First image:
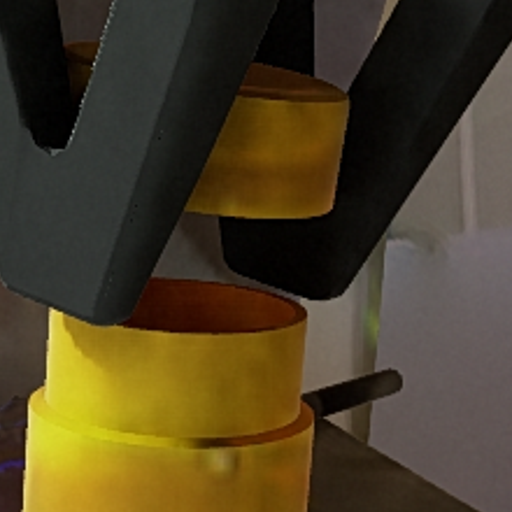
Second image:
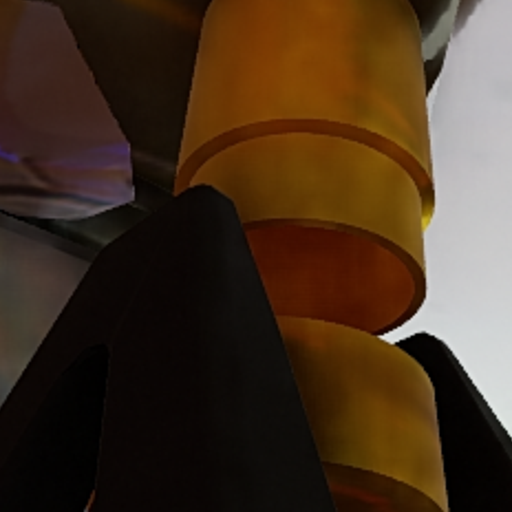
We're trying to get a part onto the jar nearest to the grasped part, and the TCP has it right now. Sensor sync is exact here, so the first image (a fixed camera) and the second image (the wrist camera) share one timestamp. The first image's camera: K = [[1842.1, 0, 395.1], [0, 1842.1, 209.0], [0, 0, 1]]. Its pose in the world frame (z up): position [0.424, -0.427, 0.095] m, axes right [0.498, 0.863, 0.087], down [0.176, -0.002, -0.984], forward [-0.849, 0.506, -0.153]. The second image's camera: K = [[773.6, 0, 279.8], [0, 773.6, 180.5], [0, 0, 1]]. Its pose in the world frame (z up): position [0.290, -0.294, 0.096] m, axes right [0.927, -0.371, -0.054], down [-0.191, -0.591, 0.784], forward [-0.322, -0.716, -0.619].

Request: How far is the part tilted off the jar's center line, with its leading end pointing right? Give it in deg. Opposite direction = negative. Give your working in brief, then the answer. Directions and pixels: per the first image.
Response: Leading end at x=186, y=182
10 mm back along its center line: x=202, y=80
If it were straight, that would be at x=193, y=78
The difference has a component of 8.9 px right
At about 10.57 px/mm, that's 8.9 / 10.57 = 0.8 mm
Its back end leans asin(0.8 / 10) = 5° that way, so its leading end points left
=> -5
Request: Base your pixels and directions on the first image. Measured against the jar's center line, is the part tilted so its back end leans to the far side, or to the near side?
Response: near side
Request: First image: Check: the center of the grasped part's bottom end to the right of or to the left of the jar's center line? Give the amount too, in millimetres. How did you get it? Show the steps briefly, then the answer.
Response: Leading end at x=186, y=182, jar at x=180, y=304
Gap along the axis ≈ 11.5 mm
Pushed straight on, it lands at x=178, y=299
Its miss has a component of 2.9 px left
Scale that way ≈ 10.43 px/mm
Offset = 2.9 / 10.43 = 0.3 mm
=> 0.3 mm left
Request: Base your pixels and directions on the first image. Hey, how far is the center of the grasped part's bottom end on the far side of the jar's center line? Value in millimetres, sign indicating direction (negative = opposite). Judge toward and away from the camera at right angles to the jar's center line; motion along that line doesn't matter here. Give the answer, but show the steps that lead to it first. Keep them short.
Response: The first image: leading end at x=186, y=182, jar at x=180, y=304
The second image: leading end at x=271, y=404, jar at x=299, y=291
Let g be the gap along the axis, d the offset away from the first image's camera, and s the offset to the right in the first image
s ≈ -0.3 mm
In the first image it looks 11.7 mm out along the axis: 0.98 g + 0.21 d = 11.7
In the second image it looks -2.1 mm across the axis (right is positive): -1.0 d + 0.04 s = -2.1
Solving: g = 11.5 mm, d = 2.1 mm
=> 2.1
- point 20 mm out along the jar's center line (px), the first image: x=195, y=97
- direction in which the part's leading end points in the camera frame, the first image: [-0.17, 0.97, 0.17]
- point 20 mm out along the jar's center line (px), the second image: x=290, y=505
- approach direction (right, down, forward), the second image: [0.05, -0.78, 0.62]
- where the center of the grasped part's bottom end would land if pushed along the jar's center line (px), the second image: x=278, y=291
